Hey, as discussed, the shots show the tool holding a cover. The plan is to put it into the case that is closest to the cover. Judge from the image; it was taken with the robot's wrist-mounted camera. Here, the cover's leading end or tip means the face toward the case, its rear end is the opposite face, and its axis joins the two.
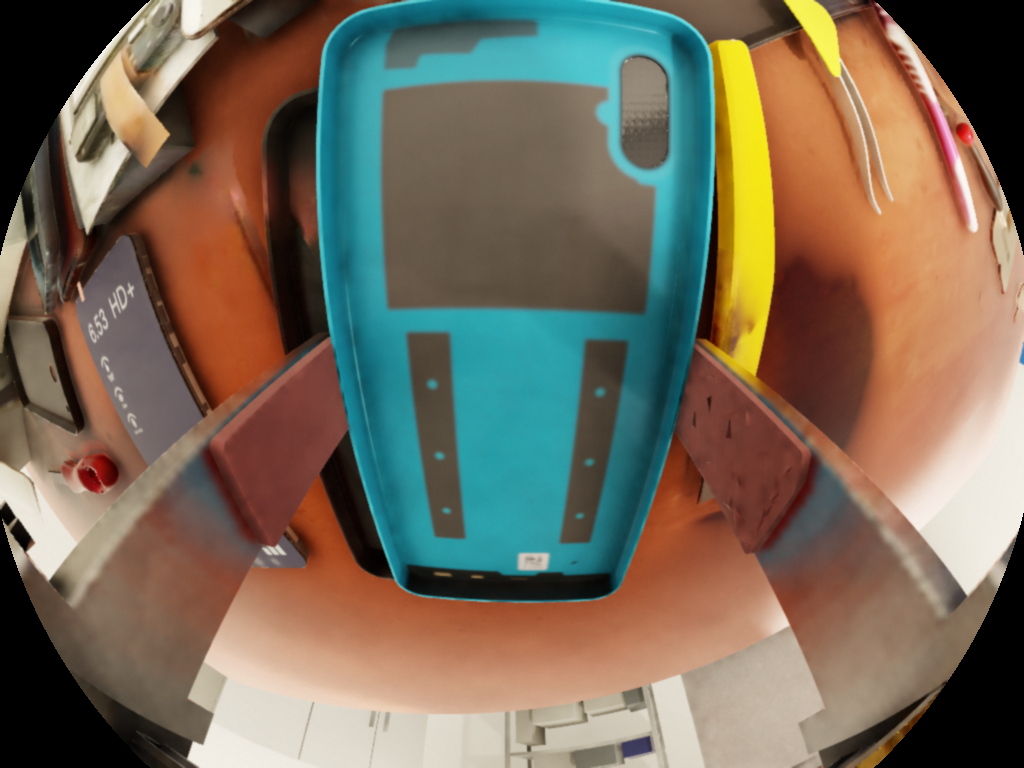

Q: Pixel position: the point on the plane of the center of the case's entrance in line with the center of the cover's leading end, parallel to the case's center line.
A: (511, 362)
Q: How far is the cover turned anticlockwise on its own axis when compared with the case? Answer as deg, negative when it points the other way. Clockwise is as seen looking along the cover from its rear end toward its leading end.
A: -1
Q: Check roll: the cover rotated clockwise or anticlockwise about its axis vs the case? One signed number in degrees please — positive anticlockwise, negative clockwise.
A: -1
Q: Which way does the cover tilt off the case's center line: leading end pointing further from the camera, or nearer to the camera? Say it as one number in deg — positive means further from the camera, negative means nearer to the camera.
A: 0
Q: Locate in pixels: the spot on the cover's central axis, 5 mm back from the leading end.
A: (511, 384)
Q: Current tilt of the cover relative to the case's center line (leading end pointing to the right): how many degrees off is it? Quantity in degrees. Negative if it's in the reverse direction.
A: 1
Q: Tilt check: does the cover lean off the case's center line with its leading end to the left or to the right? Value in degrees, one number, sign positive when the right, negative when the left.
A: 1
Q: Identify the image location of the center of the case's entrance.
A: (426, 402)
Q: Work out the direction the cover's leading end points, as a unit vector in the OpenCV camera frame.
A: [0.01, -0.43, 0.90]
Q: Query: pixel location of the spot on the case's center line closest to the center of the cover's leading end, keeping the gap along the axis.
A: (420, 417)
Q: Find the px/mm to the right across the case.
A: 3.7
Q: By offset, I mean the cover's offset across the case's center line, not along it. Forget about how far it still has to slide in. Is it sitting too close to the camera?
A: Yes
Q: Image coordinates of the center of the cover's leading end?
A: (511, 374)
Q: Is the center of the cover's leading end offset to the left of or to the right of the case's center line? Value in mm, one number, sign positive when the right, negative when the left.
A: 18.7
